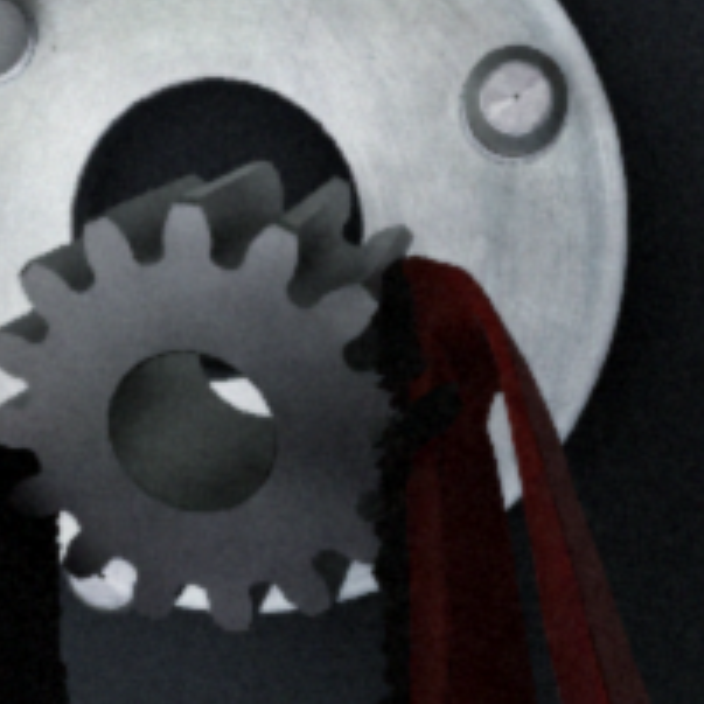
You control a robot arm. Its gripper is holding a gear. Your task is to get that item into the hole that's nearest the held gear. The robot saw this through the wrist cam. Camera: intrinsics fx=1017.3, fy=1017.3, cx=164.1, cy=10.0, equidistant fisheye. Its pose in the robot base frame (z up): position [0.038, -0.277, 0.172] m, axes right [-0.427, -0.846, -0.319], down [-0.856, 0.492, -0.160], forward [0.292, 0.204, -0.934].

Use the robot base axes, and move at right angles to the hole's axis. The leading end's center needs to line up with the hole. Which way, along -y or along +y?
+y

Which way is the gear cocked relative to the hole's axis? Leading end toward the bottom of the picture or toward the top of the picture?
up

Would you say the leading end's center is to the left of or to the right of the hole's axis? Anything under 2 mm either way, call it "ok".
right

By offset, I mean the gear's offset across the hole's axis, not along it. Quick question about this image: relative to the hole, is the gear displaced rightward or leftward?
It's displaced rightward.

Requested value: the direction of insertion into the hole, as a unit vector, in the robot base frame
[0.00, 0.00, -1.00]

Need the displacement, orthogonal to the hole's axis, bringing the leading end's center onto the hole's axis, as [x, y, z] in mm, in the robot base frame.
[19.5, 14.8, 0.0]

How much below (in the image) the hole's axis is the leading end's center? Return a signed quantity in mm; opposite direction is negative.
11

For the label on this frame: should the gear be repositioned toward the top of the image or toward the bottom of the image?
Top

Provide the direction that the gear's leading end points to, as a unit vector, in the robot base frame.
[0.11, -0.09, -0.99]

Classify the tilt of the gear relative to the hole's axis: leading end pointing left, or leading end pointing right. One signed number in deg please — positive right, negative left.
2

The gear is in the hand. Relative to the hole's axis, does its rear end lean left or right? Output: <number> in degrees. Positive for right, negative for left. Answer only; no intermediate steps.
-2

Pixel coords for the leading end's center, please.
(264, 350)

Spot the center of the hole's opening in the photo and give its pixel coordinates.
(210, 230)

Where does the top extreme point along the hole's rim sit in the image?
(209, 78)

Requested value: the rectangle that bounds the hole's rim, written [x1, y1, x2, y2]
[71, 79, 361, 378]

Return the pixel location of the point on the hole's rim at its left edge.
(70, 227)

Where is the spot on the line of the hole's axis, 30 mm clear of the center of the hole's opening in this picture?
(150, 239)

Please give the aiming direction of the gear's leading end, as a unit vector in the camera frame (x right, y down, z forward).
[0.35, 0.02, 0.94]

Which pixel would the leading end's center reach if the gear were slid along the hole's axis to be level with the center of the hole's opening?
(340, 295)
